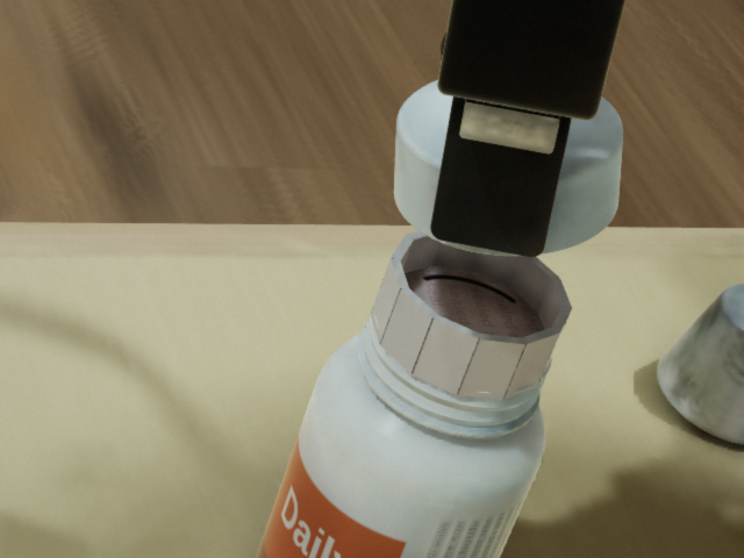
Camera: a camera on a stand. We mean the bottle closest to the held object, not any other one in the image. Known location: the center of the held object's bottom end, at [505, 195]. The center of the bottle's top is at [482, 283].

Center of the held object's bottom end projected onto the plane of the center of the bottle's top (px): [472, 281]

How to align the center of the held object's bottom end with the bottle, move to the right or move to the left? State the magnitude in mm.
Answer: 1.9 mm right

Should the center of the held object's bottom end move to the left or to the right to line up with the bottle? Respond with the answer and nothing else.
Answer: Right
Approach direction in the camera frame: [-0.28, 0.78, 0.56]
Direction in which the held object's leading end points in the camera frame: [-0.01, 0.83, 0.55]
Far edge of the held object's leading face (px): [526, 141]

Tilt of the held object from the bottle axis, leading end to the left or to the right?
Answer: Right
